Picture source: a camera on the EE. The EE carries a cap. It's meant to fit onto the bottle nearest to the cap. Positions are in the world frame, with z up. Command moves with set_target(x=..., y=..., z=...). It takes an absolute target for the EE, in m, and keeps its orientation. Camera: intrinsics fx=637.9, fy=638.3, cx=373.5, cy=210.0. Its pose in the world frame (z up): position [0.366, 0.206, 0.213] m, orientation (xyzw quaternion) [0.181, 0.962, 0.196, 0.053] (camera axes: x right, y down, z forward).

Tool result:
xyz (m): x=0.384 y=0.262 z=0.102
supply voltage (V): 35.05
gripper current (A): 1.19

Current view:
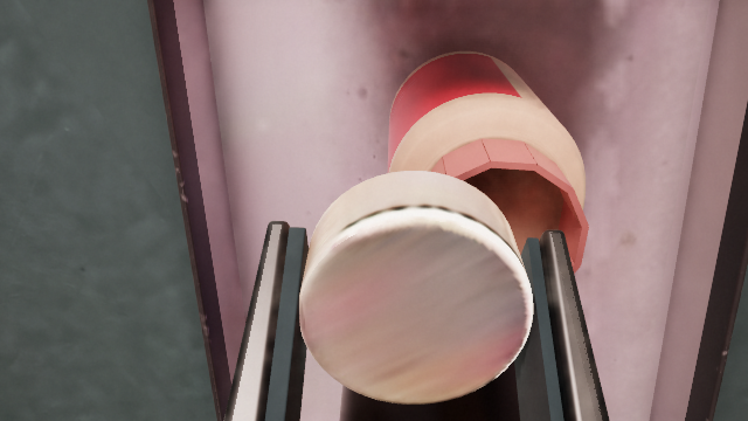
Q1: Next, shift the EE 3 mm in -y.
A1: set_target(x=0.384, y=0.259, z=0.102)

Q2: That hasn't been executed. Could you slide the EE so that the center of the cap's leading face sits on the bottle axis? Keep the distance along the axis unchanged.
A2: set_target(x=0.366, y=0.267, z=0.102)
